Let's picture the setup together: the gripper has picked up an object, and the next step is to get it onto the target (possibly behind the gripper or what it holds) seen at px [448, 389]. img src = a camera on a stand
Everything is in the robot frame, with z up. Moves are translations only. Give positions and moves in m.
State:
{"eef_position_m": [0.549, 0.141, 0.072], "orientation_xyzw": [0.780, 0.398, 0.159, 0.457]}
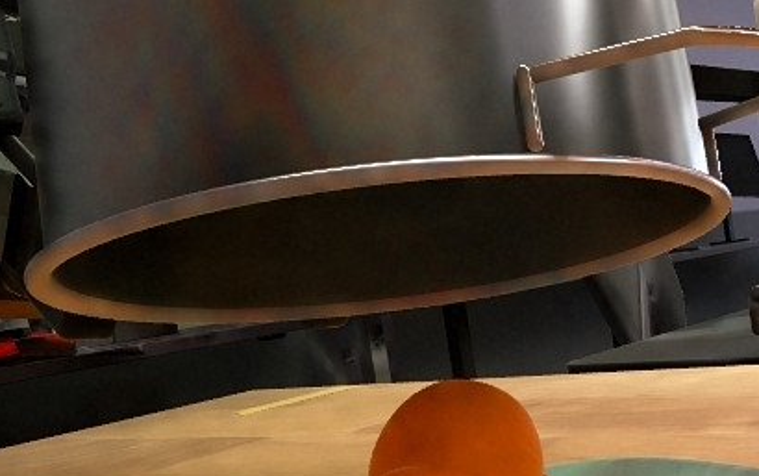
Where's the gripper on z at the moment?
0.072
